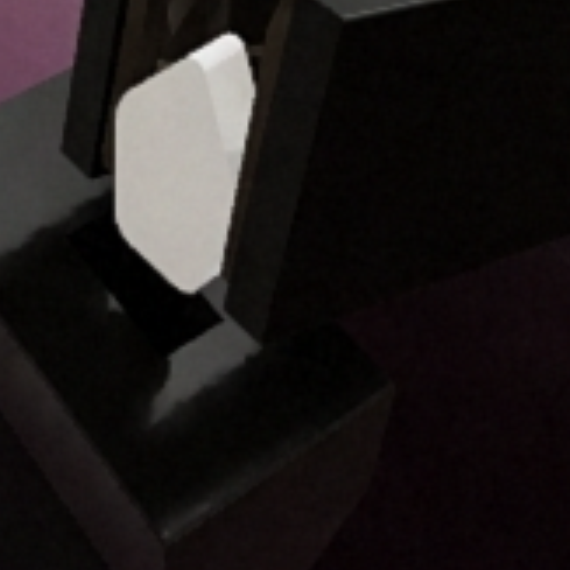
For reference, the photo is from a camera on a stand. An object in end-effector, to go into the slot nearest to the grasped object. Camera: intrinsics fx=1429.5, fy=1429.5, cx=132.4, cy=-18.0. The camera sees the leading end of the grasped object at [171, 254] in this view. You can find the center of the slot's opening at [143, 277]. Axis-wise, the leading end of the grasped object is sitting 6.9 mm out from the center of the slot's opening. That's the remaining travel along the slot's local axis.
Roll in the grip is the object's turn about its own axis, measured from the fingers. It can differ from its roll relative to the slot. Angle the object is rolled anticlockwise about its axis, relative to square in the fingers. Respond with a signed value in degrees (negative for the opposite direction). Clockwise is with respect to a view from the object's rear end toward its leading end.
9
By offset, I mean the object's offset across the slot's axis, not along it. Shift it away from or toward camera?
Away
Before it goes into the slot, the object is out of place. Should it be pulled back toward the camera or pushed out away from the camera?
Pushed out
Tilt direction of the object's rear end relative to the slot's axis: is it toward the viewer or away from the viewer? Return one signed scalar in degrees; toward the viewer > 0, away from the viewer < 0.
-7
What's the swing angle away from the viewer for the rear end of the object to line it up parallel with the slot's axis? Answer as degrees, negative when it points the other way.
-7
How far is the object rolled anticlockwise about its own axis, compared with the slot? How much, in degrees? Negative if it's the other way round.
9
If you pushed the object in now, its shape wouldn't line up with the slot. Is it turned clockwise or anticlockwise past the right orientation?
It's turned anticlockwise past it.
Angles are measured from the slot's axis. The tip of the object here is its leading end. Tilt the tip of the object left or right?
Right
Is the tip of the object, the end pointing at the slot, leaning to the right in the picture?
No
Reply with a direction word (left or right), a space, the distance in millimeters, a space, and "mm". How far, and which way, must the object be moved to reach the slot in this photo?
left 2 mm
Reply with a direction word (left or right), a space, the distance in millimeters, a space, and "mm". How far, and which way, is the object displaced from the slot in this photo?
right 2 mm
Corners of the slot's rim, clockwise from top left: [64, 235], [124, 202], [225, 320], [163, 358]
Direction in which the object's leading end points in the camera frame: [-0.12, 0.78, 0.61]
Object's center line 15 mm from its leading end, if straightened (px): [178, 129]
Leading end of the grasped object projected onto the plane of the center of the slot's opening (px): [168, 303]
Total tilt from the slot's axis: 9 deg
